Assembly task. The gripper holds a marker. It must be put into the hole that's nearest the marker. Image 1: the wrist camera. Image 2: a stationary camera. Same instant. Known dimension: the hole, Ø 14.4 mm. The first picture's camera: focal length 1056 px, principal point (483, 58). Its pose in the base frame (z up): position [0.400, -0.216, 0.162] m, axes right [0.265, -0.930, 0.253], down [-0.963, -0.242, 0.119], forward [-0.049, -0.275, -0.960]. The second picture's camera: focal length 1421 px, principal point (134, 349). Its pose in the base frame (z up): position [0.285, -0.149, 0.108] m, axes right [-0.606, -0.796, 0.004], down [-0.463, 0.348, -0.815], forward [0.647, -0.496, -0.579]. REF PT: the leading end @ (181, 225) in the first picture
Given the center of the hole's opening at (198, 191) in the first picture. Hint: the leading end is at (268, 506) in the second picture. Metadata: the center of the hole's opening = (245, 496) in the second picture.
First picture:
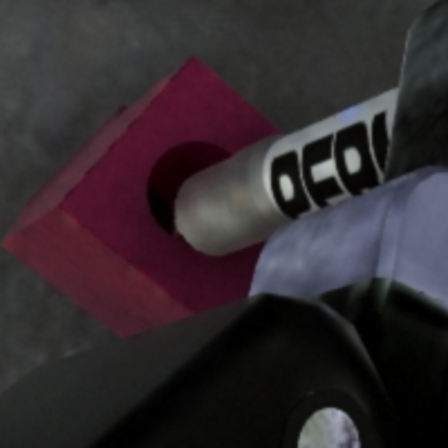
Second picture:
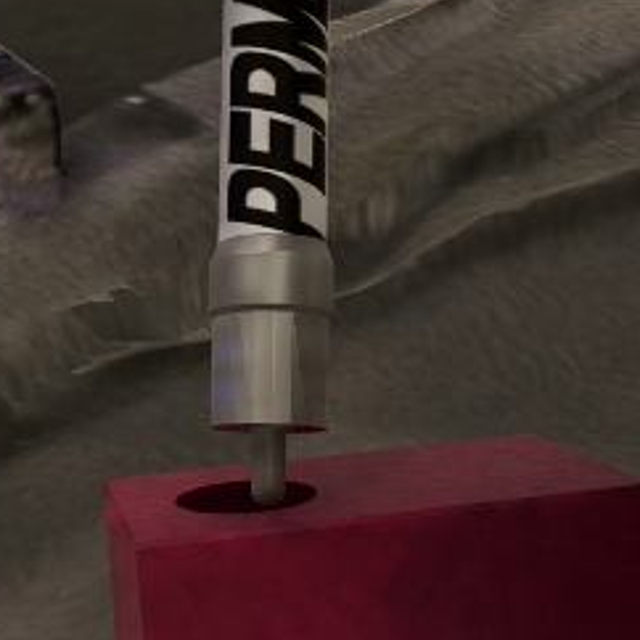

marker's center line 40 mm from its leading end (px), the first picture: (376, 147)
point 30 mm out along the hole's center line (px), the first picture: (281, 152)
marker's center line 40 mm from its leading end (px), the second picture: (273, 110)
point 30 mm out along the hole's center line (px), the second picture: (223, 199)
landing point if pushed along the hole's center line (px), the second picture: (268, 506)
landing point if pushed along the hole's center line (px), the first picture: (181, 225)

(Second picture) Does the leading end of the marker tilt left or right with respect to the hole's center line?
left

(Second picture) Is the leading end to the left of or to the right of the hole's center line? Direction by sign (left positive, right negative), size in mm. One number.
-2.1

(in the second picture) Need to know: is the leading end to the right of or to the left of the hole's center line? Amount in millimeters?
right, 2.1 mm

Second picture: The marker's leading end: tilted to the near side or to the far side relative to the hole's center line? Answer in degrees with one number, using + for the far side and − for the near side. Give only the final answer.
-15.6

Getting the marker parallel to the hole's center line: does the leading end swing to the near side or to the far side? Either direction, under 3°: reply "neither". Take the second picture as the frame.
far side

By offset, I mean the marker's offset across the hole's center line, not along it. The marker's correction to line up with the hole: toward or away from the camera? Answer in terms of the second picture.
Away
